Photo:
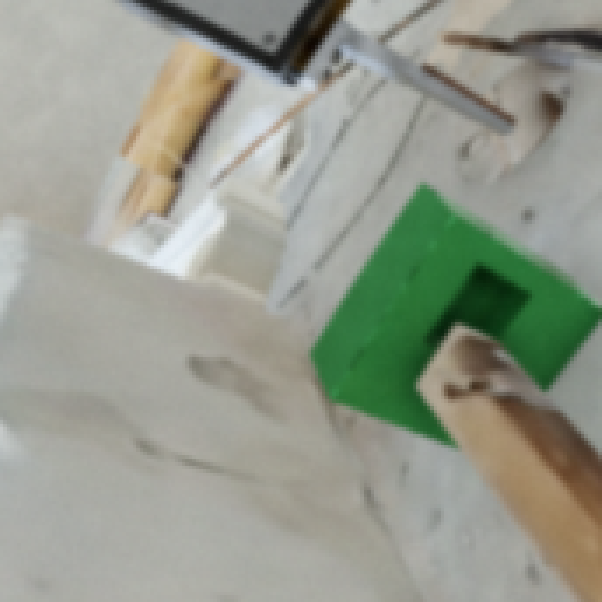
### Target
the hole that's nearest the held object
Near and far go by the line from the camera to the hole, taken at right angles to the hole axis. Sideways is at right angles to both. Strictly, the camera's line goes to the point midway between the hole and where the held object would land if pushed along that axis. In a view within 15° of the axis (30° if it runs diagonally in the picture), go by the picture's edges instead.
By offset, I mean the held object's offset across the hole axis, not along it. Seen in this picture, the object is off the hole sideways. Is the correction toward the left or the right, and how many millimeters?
Toward the right, 15.2 mm
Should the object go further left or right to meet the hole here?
right
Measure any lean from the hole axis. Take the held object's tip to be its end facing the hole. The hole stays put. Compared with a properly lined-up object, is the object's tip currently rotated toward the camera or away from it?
The tip is rotated 3° toward the camera.
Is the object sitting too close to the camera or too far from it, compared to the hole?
Too far
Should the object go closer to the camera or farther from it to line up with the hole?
Closer
